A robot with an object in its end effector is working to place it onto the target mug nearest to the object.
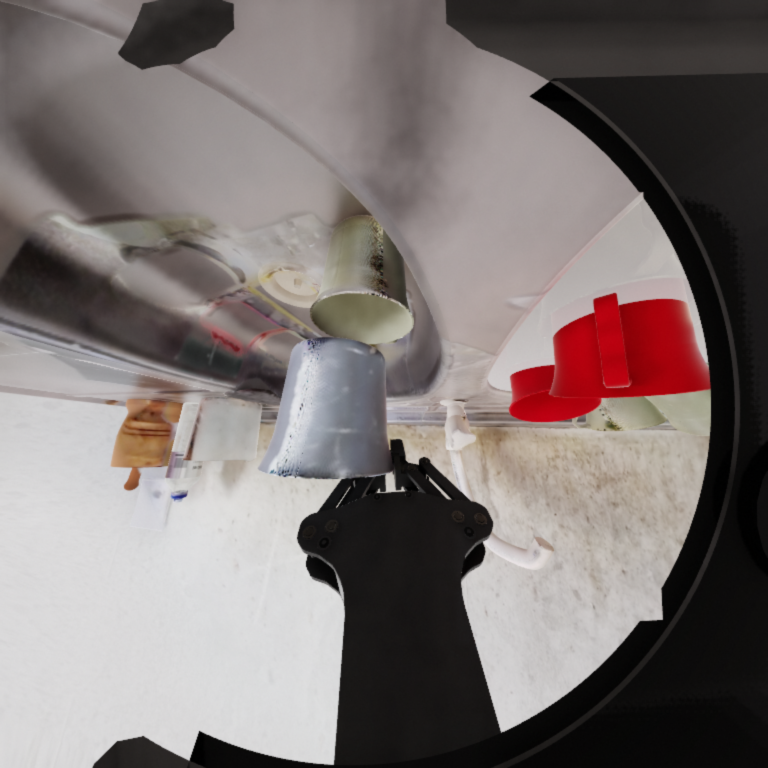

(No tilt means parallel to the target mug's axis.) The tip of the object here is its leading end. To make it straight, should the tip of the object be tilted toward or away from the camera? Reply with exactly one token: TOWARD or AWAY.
AWAY

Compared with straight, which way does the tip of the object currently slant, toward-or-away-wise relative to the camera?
Toward the camera

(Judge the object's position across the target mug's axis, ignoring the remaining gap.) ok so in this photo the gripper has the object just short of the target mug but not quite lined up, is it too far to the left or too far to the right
too far to the left

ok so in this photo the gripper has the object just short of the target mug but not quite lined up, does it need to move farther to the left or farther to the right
farther to the right

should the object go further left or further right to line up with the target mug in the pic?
further right

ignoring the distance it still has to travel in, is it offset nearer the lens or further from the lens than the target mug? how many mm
nearer the lens, 12.6 mm

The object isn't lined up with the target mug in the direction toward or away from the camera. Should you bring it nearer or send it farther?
Farther

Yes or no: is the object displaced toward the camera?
Yes
